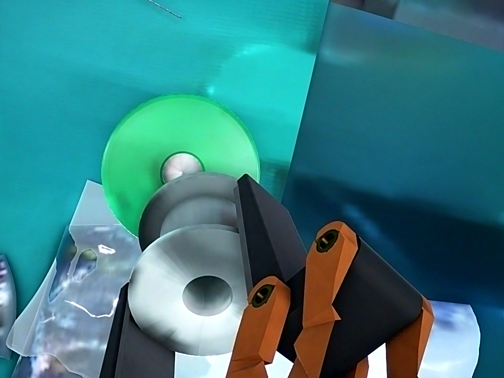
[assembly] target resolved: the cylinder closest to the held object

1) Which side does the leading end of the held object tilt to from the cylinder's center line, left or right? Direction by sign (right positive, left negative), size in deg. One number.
5
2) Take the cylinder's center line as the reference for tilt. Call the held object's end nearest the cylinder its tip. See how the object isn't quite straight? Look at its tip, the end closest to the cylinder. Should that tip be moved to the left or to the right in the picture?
Left
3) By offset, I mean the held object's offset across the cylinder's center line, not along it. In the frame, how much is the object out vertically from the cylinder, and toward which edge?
19 mm, toward the bottom edge
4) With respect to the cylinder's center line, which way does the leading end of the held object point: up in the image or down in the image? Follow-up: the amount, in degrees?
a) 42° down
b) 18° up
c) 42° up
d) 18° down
b
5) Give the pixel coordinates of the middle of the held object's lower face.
[206, 231]
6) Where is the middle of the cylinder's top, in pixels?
[182, 173]
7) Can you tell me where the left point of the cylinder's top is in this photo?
[100, 175]
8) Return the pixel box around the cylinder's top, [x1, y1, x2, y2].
[101, 93, 260, 251]
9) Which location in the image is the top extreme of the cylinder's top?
[181, 93]
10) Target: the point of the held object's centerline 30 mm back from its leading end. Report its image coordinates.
[207, 278]
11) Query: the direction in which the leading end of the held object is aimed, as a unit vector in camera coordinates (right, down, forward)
[-0.08, -0.45, 0.89]
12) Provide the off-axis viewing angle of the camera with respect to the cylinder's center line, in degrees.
8°
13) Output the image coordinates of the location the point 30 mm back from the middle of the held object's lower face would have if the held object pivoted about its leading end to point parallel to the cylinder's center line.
[216, 251]
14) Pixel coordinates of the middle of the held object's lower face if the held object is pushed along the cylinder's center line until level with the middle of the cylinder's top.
[199, 218]
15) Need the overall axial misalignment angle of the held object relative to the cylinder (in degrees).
19°
